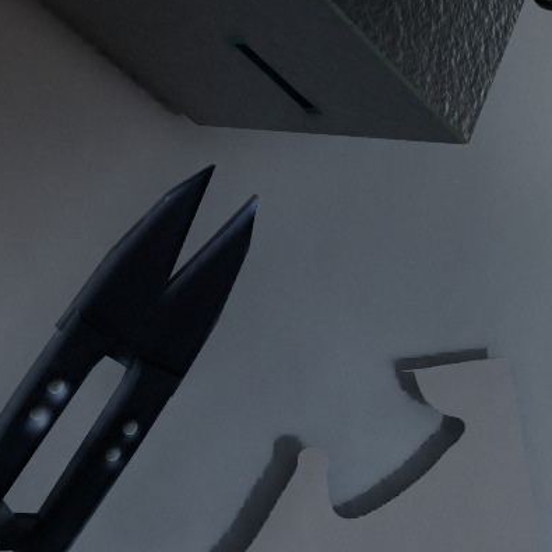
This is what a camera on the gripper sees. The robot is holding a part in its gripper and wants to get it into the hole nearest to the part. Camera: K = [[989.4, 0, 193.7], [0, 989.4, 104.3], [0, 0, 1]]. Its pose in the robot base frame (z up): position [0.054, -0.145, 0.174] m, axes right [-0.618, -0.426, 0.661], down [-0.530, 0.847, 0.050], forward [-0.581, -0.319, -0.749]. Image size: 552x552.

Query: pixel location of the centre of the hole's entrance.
[275, 76]
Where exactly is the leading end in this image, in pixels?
[235, 179]
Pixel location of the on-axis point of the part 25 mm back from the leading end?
[153, 303]
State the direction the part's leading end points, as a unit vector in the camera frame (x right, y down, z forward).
[0.55, -0.83, 0.11]
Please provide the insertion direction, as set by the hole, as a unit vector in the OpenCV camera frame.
[0.43, -0.85, 0.32]
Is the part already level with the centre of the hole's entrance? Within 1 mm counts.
no
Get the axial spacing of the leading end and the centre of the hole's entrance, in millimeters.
22.6
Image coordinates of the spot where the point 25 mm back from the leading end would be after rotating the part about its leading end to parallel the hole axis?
[172, 313]
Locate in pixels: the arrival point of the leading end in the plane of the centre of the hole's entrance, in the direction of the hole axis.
[287, 69]
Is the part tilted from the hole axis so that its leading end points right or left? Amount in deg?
8° right
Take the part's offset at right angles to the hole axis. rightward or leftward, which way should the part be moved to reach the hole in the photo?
leftward
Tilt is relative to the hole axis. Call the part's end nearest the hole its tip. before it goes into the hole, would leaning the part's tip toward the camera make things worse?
yes
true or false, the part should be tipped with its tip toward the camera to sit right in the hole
false
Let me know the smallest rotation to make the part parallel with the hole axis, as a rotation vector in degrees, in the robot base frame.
[14, 0, -2]
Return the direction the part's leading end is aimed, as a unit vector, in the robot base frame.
[0.03, -0.97, 0.25]
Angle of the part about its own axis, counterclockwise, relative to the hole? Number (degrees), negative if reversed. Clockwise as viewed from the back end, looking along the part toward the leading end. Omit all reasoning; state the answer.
13
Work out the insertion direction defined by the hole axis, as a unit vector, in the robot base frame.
[0.00, -1.00, 0.00]
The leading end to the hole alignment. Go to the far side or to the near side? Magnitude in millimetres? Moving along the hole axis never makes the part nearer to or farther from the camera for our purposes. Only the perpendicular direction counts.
5.8 mm to the far side
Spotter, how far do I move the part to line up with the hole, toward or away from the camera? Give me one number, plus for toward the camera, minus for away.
-5.8 mm
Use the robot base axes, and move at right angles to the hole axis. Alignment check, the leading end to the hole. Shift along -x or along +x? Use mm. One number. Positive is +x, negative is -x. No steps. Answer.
-2.8
